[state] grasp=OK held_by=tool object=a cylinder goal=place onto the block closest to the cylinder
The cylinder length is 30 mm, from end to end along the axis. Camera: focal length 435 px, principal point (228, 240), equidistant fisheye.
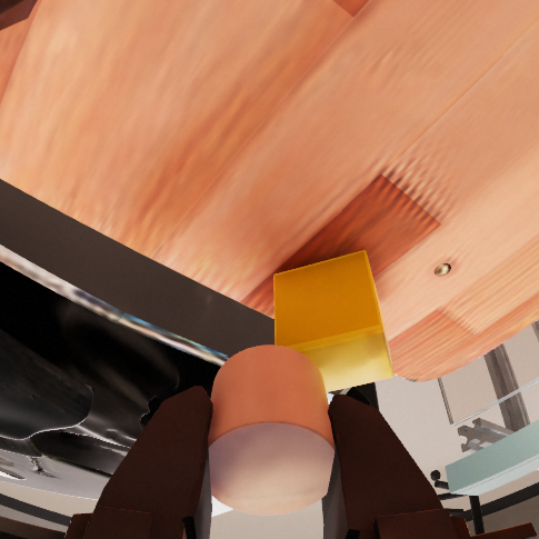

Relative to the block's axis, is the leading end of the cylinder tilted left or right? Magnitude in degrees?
left, 3°

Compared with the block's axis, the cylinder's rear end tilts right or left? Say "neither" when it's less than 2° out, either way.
right

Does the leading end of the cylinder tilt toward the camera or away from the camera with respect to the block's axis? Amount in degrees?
away, 26°

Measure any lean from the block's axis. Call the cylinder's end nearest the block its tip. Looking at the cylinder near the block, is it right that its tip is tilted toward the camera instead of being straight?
No

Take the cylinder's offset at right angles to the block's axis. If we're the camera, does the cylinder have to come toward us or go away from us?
away from us

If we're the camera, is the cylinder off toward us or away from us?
toward us

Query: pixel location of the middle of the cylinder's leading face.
(268, 391)

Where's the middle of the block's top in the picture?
(339, 368)

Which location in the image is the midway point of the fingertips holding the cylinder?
(269, 425)

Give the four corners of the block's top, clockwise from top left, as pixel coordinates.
(273, 354), (383, 328), (395, 378), (302, 398)

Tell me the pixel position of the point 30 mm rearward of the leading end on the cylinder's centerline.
(269, 474)

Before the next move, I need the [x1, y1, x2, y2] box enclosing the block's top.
[273, 328, 395, 398]

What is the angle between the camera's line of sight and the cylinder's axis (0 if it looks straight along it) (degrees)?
36°

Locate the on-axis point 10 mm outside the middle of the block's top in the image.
(342, 399)

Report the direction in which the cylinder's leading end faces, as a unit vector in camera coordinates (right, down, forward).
[0.07, -0.27, 0.96]

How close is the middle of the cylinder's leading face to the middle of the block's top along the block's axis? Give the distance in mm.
8.8 mm

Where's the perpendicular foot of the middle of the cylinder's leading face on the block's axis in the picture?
(342, 395)

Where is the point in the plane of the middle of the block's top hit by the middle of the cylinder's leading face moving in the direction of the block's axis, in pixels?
(268, 363)

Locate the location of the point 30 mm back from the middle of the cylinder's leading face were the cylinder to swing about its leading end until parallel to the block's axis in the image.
(267, 503)
